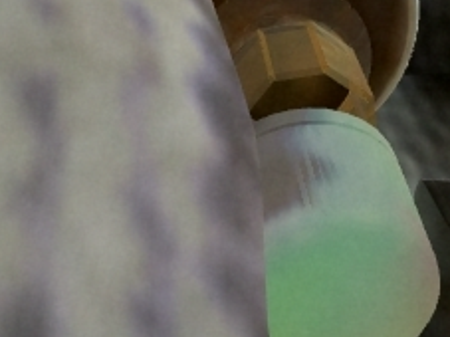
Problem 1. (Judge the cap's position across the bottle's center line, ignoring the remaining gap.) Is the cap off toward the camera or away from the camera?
toward the camera

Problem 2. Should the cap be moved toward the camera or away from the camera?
away from the camera

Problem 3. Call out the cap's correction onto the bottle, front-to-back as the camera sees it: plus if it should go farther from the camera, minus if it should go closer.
+3.3 mm

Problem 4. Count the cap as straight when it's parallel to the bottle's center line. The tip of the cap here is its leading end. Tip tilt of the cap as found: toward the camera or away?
As found, the tip is tilted 12° toward the camera.

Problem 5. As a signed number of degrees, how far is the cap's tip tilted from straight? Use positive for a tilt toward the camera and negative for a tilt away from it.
+12°

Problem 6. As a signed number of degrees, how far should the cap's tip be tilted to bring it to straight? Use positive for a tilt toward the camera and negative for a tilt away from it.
-12°

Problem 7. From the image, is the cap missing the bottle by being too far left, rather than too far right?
Yes
